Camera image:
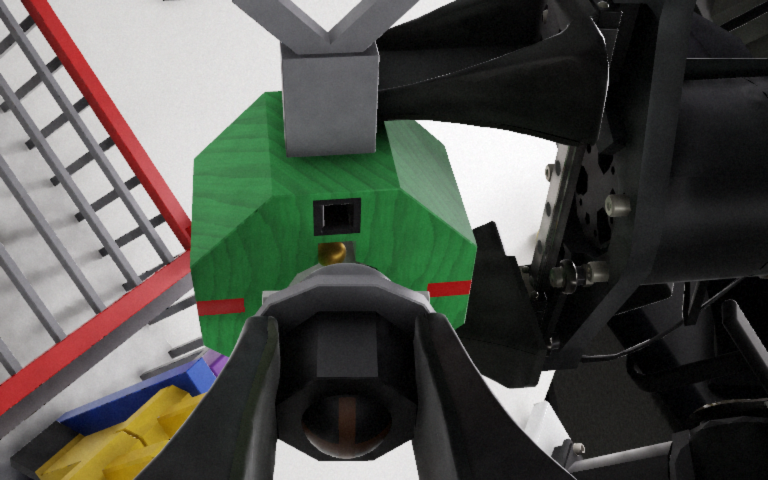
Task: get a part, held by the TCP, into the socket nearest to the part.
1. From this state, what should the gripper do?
Tilt the part's tail end 6° right and 2° farther from the camera, pivoting on its leading end. Shift the part 1.9 mm left and 15.6 mm farther from the camera. Then push it straight in.
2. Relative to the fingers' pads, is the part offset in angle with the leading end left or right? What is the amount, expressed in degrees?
0°
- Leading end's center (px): (346, 298)
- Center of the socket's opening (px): (337, 297)
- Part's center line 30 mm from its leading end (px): (346, 413)
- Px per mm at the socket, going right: 4.2
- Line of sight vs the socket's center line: 48°
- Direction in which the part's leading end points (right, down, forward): [-0.04, -0.67, 0.74]
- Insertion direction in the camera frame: [-0.14, -0.69, 0.71]
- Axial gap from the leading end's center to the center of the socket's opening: 14.7 mm
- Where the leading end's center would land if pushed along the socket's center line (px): (339, 250)
